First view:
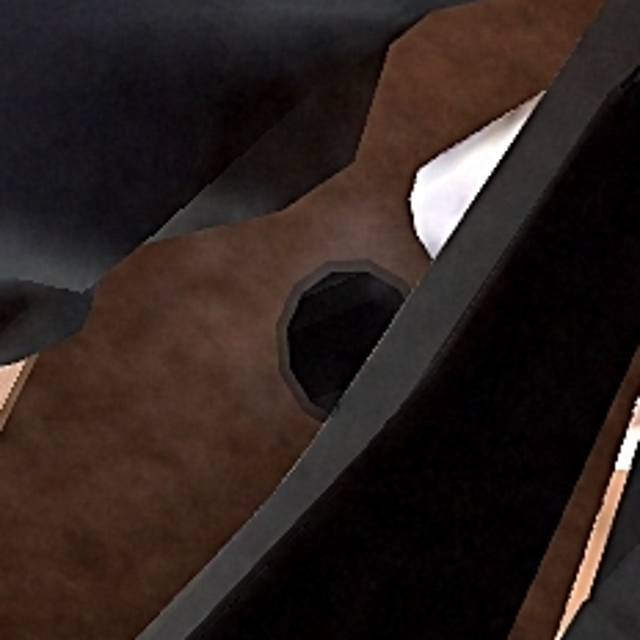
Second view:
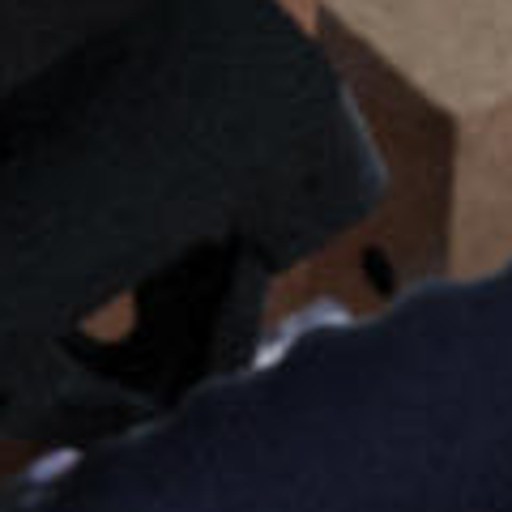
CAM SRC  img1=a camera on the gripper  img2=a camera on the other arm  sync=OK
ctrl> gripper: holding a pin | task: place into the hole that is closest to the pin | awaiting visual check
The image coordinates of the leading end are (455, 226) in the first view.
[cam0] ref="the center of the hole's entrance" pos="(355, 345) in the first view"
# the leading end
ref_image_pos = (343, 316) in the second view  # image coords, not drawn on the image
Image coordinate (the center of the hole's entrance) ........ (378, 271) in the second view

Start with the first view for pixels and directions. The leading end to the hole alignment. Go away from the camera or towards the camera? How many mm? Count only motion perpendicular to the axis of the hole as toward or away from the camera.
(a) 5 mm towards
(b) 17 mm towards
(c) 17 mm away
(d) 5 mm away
a
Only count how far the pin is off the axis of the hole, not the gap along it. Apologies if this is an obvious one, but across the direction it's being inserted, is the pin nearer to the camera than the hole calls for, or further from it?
further
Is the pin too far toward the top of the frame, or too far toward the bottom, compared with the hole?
Too far toward the top
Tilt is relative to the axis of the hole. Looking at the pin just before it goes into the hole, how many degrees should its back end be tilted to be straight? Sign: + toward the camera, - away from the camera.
+14°
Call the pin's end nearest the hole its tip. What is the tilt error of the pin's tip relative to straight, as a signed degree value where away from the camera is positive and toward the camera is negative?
-14°
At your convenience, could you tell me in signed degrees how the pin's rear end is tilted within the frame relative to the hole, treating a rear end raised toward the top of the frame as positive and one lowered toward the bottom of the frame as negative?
+5°
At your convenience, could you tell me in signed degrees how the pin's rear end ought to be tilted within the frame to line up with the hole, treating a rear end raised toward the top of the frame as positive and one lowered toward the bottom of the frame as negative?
-5°
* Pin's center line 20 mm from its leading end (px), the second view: (226, 383)
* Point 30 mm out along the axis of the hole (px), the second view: (208, 349)
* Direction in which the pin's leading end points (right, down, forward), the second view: [0.80, -0.48, 0.35]
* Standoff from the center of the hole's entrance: 6 mm
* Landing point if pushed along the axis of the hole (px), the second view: (374, 302)
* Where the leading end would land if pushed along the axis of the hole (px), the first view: (408, 245)
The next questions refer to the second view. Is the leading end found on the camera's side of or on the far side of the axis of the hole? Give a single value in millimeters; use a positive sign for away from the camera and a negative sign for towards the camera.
+5
